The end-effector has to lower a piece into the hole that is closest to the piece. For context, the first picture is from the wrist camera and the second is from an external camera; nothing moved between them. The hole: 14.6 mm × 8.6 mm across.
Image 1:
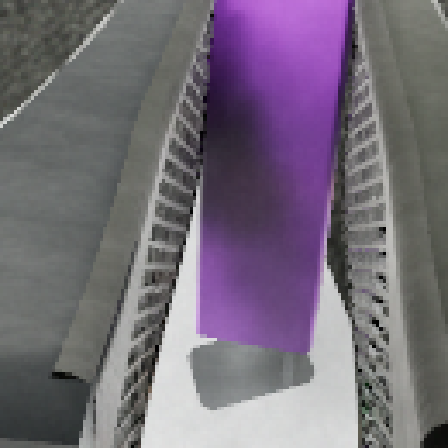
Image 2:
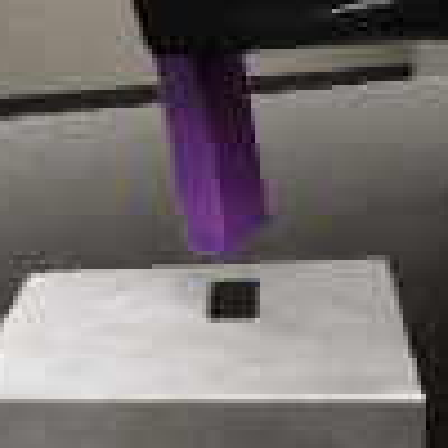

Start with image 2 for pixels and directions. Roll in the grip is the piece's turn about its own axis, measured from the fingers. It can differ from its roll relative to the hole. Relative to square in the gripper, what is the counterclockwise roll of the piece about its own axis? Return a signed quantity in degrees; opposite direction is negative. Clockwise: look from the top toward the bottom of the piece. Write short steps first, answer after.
Across its bottom, its midline runs from (209, 239) to (251, 242)
Square in the fingers, that would run from (207, 240) to (252, 241)
So it's rolled about 6° clockwise
Final answer: -6
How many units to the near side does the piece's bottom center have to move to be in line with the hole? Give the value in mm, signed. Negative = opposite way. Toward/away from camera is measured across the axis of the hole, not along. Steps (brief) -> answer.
Image 2: bottom at (229, 241), hole at (232, 299)
Image 1: bottom at (257, 320), hole at (250, 364)
Let g be the gap along the axis, d the offset away from image 2's camera, and s the offset to the right in image 2
s ≈ 0.3 mm
In image 2 it looks 9.6 mm out along the axis: 0.88 g + 0.47 d = 9.6
In image 1 it looks 0.3 mm across the axis (right is positive): 0.9 d + 0.44 s = 0.3
Solving: g = 10.8 mm, d = 0.2 mm
Final answer: +0.2
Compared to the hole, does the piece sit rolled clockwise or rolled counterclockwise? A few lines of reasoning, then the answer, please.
Across its bottom, its midline runs from (209, 239) to (251, 242)
Matched to the hole, that would run from (205, 244) to (254, 237)
So it's rolled about 27° clockwise
Final answer: Clockwise
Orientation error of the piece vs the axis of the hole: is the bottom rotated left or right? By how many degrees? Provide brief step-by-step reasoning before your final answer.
Bottom at (229, 241)
20 mm back along its center line: (210, 123)
If it were straight, that would be at (220, 123)
The difference has a component of 10.2 px left
At about 6.58 px/mm, that's 10.2 / 6.58 = 1.6 mm
Its top leans asin(1.6 / 20) = 5° that way, so its bottom points right
Final answer: Right, 5 degrees
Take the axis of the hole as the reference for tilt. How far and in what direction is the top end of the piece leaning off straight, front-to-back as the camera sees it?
2° away from the camera
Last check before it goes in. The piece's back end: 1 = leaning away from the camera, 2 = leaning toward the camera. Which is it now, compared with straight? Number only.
1
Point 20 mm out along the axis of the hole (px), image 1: (258, 276)
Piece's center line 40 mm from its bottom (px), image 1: (275, 82)
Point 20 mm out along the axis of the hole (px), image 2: (223, 189)
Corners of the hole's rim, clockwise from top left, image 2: (209, 281), (259, 279), (258, 319), (203, 321)
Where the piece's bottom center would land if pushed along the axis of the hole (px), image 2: (234, 298)
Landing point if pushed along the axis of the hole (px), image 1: (253, 366)
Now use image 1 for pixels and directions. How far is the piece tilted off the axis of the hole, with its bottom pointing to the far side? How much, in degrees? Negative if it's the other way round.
-5
